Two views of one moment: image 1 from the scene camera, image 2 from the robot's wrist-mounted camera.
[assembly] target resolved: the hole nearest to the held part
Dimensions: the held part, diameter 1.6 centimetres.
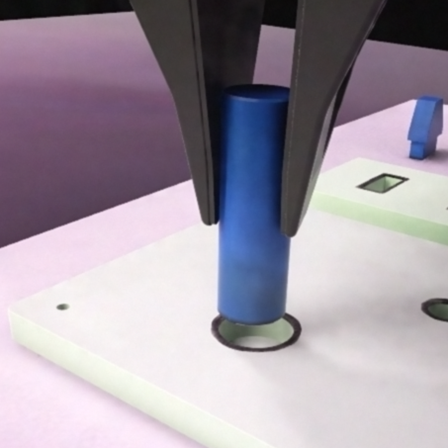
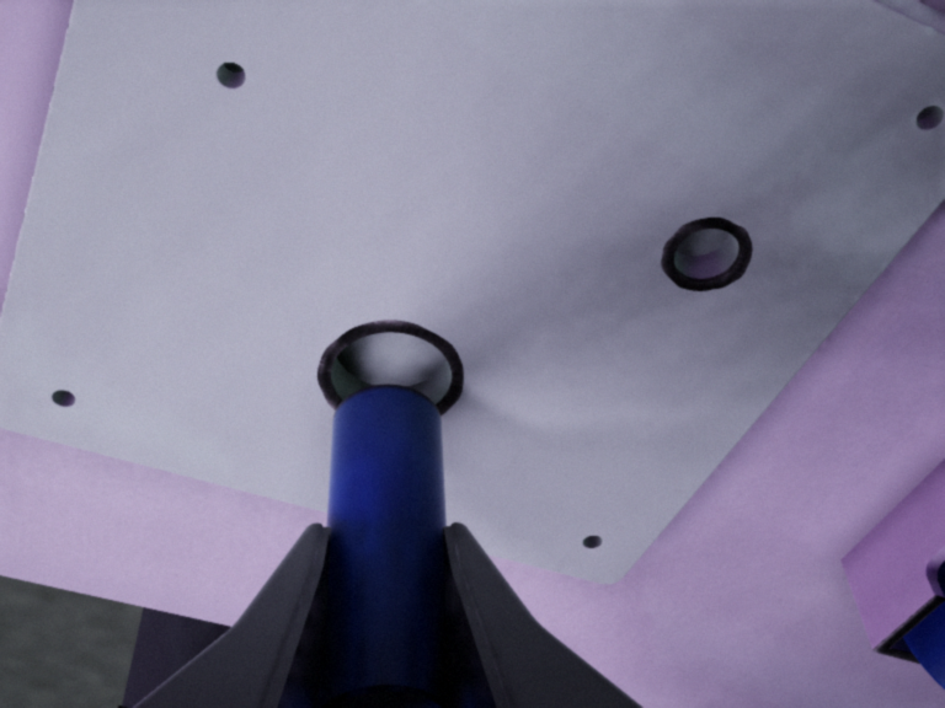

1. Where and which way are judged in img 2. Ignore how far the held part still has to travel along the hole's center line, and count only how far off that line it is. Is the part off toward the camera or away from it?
away
